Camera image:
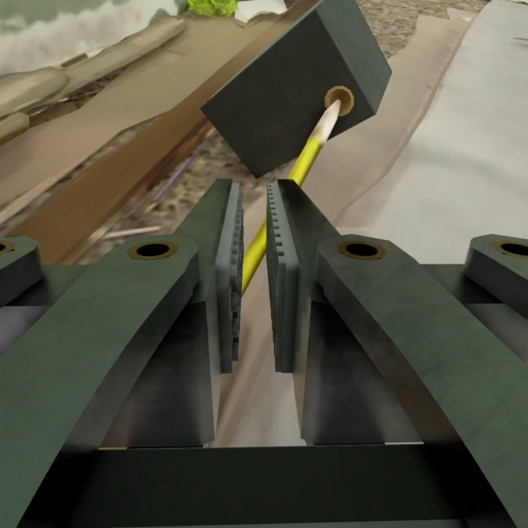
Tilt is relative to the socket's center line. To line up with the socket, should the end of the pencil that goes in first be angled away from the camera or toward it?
away
